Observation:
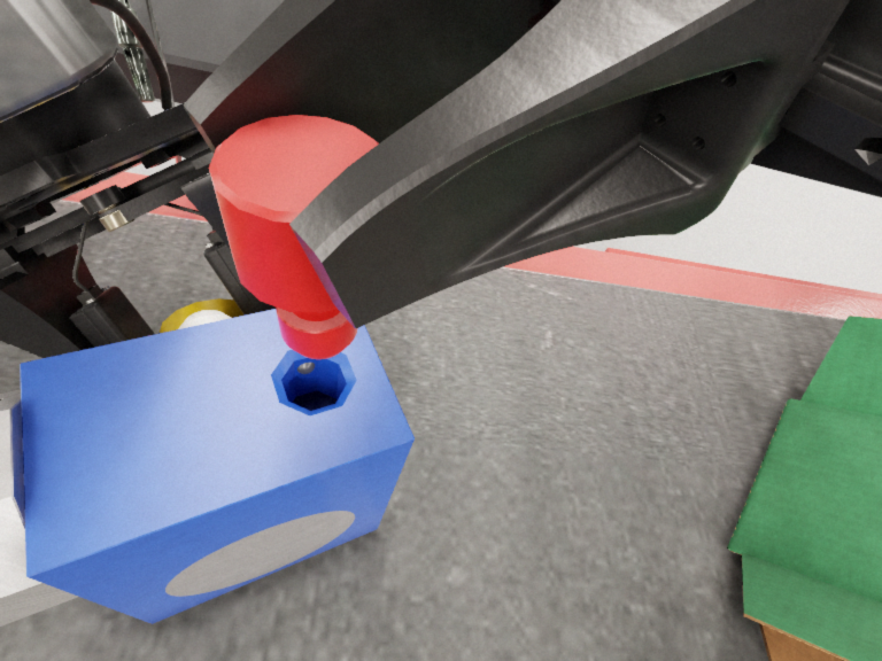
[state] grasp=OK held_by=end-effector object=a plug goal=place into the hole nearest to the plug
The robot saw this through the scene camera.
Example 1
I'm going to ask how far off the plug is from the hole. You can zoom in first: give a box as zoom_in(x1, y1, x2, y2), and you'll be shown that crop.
zoom_in(30, 90, 530, 590)
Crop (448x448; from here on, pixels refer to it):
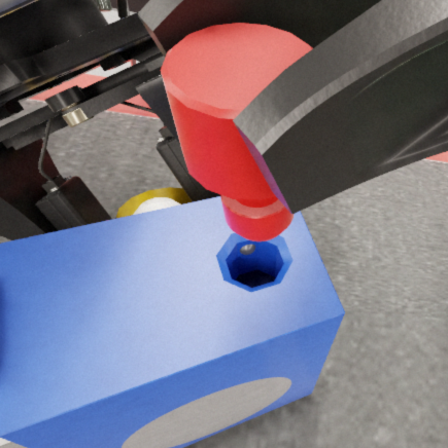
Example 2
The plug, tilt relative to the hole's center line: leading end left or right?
Right
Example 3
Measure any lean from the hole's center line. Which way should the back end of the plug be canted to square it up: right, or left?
It should be canted right.
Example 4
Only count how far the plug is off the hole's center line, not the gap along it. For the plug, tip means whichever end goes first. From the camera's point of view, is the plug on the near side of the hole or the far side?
The near side.
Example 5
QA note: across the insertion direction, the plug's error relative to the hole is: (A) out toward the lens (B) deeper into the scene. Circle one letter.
A
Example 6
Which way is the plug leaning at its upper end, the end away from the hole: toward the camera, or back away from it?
Back away from it
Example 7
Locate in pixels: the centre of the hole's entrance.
x=255, y=258
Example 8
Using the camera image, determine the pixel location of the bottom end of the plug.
x=260, y=221
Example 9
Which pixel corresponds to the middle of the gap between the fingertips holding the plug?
x=215, y=115
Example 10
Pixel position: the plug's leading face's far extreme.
x=261, y=199
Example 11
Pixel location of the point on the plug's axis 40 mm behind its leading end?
x=247, y=82
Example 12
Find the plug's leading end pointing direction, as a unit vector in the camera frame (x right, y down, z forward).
[-0.13, 0.61, 0.78]
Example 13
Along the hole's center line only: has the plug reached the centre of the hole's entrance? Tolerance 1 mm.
No
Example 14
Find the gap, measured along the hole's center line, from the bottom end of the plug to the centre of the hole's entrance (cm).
3.56 cm
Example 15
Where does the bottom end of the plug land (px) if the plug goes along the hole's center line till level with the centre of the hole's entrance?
x=259, y=285
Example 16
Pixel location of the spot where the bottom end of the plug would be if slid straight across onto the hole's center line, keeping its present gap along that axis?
x=255, y=190
